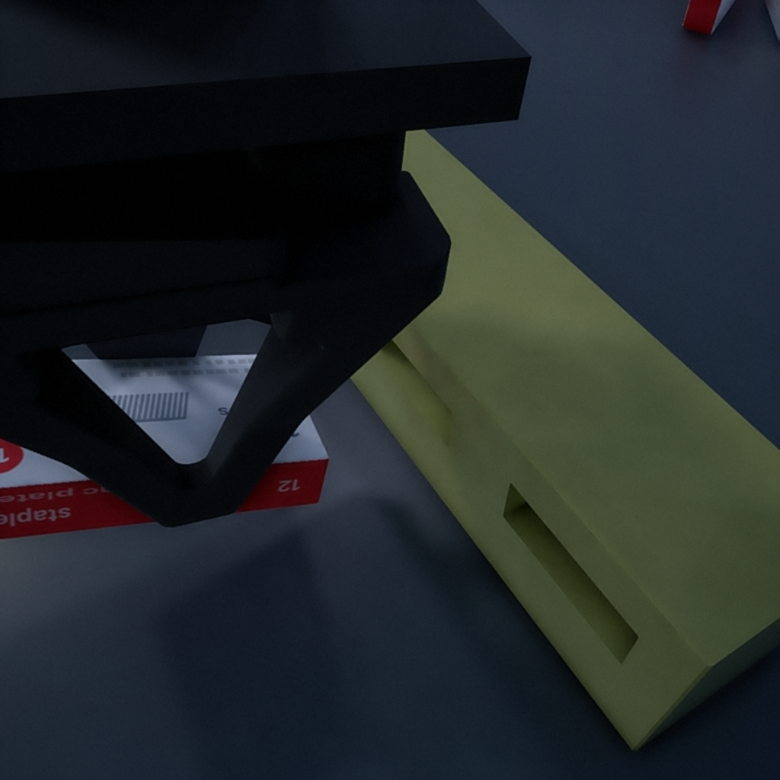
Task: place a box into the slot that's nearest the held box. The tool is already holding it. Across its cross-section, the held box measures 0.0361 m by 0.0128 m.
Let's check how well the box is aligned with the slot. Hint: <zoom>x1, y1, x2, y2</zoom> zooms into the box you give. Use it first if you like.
<zoom>40, 190, 460, 610</zoom>
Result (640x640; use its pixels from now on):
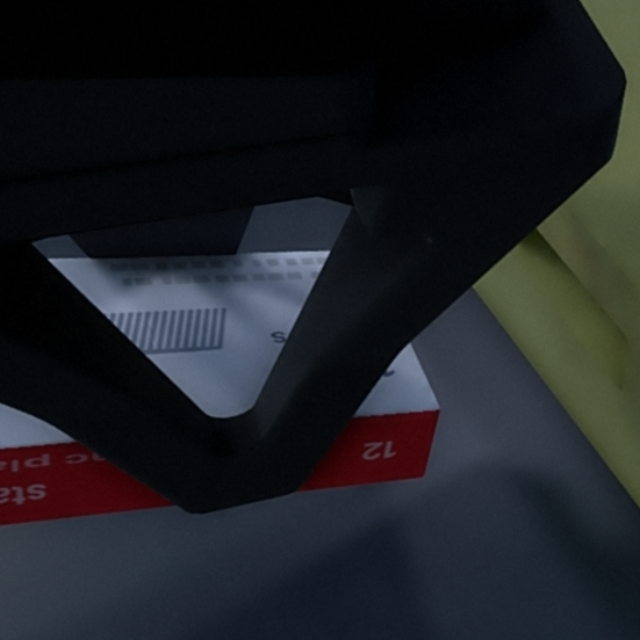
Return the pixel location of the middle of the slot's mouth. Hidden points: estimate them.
[556, 282]
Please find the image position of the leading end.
[395, 357]
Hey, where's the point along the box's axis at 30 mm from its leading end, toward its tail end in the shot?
[179, 372]
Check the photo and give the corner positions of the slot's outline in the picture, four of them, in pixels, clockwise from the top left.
[493, 175], [628, 338], [622, 393], [495, 234]
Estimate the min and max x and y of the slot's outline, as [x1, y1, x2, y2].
[493, 175, 628, 393]
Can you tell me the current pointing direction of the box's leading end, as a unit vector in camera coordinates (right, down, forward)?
[0.91, -0.05, 0.42]
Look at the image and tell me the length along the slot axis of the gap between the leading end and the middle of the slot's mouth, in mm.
27.2 mm
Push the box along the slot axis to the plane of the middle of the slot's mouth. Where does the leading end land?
[556, 281]
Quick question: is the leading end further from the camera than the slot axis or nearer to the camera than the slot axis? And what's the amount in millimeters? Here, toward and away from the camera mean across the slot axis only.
Nearer, 0.2 mm
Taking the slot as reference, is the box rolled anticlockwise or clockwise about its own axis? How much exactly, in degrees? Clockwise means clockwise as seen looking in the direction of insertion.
Anticlockwise, 8.3 deg
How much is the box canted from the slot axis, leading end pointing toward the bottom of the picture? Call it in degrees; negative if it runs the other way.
20.6
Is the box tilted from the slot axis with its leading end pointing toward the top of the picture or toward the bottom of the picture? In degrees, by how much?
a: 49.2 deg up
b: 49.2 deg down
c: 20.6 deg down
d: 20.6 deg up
c
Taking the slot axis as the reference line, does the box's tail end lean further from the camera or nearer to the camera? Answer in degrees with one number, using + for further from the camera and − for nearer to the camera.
-7.6
